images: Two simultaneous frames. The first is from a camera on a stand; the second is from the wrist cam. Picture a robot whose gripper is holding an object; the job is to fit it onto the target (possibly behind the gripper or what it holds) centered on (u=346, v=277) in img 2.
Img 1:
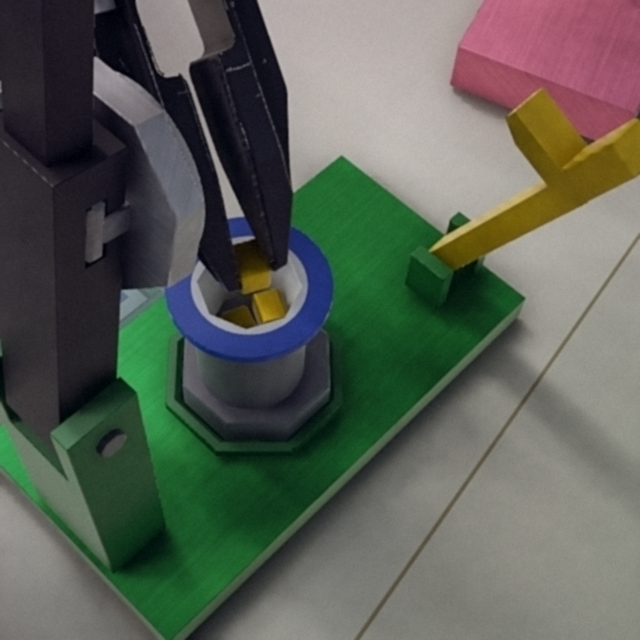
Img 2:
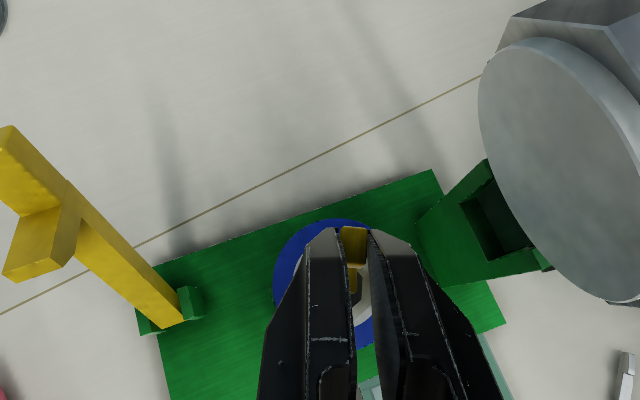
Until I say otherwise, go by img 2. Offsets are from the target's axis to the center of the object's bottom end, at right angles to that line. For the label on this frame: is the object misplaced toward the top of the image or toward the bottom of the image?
Top
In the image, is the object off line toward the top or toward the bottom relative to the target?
Toward the top
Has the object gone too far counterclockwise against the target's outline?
No
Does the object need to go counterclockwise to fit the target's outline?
Yes
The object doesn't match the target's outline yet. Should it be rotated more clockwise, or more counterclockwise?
It should be rotated more counterclockwise.
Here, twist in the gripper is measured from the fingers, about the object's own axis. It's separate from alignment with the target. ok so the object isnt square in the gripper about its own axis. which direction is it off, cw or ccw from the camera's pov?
cw
